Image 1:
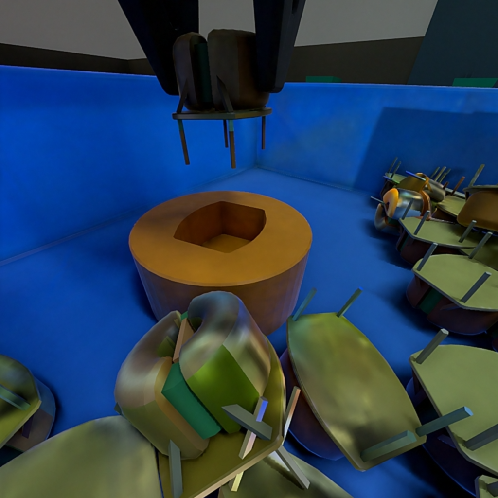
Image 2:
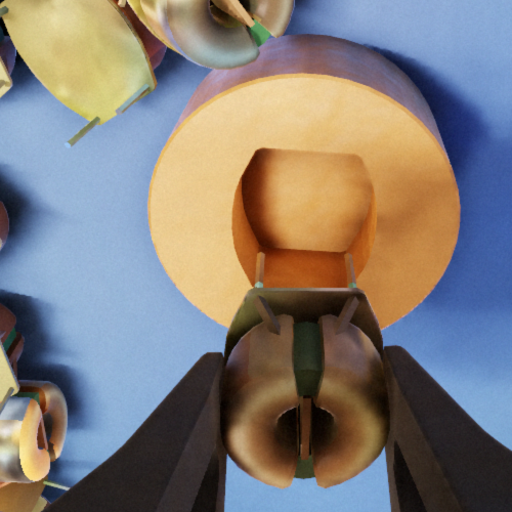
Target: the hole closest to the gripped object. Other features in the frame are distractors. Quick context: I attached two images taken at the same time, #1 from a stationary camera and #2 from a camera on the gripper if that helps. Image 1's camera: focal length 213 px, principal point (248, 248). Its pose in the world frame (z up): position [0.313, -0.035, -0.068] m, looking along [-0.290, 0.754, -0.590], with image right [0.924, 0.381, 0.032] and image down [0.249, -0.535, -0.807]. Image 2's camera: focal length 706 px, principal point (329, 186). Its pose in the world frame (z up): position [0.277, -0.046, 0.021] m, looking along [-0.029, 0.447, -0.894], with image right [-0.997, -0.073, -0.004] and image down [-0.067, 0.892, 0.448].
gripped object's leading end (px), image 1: (229, 156)
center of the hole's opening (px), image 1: (224, 222)
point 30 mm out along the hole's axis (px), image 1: (220, 133)
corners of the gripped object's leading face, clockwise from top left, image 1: (184, 164), (226, 147), (265, 148), (234, 168)
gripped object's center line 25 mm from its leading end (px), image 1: (222, 60)
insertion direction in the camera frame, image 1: [-0.03, 0.81, 0.59]
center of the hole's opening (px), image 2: (304, 225)
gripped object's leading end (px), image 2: (302, 318)
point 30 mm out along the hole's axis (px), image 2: (297, 311)
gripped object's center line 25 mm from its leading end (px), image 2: (305, 416)
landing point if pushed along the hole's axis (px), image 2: (306, 256)
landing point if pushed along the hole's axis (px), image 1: (230, 213)
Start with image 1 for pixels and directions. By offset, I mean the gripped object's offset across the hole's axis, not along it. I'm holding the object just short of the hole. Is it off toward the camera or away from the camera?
It's off away from the camera.
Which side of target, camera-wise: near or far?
Far.
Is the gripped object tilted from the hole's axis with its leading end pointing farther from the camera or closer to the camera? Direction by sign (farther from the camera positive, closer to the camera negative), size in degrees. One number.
-1
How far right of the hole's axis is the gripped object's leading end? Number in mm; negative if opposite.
2.7
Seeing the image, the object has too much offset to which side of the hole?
The right
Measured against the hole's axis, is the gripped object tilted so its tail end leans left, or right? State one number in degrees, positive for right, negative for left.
-3
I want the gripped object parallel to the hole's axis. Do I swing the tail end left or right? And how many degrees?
right, 3°
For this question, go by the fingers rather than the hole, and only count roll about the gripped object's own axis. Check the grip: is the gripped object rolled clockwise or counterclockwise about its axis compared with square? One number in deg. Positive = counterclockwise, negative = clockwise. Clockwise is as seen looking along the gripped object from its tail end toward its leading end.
-3
